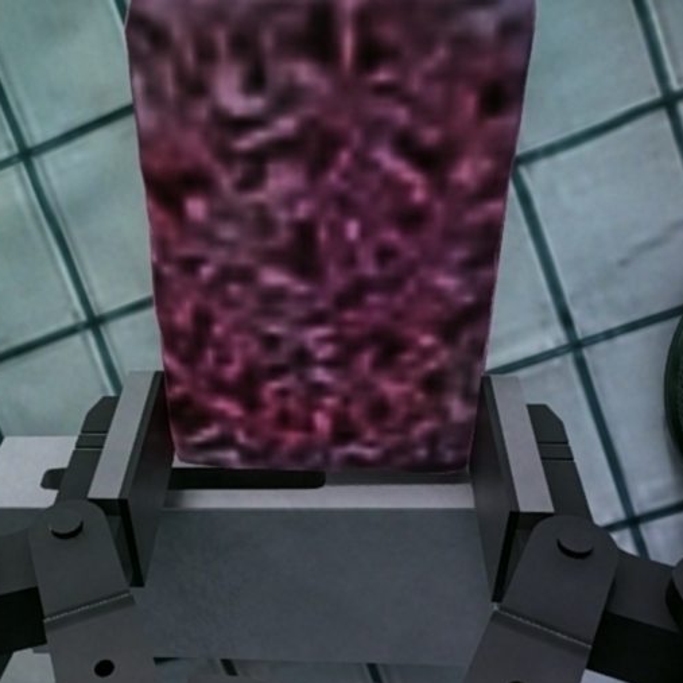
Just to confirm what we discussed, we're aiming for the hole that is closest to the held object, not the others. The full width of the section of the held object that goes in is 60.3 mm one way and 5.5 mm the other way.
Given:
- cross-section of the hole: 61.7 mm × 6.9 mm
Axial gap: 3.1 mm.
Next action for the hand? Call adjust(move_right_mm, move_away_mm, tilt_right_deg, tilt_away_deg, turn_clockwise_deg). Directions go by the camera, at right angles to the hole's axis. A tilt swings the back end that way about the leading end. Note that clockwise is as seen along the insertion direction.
adjust(-29.3, 5.8, -4, -4, 1)
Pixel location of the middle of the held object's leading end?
(320, 466)
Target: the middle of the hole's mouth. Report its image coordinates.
(180, 478)
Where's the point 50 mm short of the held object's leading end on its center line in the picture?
(321, 241)
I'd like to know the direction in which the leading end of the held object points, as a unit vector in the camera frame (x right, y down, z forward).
[0.05, 0.83, 0.56]
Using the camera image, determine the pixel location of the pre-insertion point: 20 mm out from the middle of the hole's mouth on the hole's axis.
(164, 405)
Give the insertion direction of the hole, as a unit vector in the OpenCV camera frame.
[0.11, 0.78, 0.61]
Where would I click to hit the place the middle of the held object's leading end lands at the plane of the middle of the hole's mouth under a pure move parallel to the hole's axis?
(321, 477)
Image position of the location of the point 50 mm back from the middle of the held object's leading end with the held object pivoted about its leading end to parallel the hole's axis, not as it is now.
(305, 252)
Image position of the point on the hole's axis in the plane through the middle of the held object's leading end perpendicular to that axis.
(178, 467)
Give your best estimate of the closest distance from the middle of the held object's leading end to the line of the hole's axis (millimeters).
29.9 mm
